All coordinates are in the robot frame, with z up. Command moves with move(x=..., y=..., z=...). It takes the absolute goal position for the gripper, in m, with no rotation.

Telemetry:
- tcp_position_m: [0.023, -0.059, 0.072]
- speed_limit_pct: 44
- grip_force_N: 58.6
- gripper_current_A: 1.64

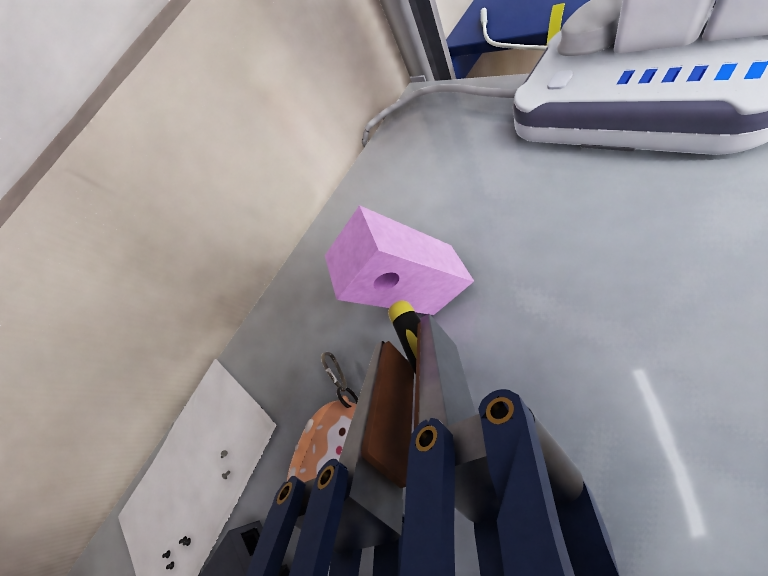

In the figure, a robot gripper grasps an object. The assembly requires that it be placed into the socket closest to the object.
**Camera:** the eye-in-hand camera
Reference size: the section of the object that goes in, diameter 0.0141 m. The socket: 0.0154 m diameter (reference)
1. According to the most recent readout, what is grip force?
58.6 N
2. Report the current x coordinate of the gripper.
0.023
